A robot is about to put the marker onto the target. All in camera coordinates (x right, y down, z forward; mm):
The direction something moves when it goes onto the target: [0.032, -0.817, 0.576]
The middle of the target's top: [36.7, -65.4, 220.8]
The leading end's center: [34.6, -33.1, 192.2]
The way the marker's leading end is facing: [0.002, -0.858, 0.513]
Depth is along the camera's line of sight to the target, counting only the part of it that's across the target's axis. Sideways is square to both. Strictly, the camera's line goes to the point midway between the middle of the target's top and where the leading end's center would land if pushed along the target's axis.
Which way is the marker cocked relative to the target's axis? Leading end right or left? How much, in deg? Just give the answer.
1 deg left
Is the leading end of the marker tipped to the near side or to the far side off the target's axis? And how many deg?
5 deg to the near side
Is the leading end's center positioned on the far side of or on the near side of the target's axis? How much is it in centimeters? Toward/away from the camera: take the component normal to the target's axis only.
0.48 cm to the near side
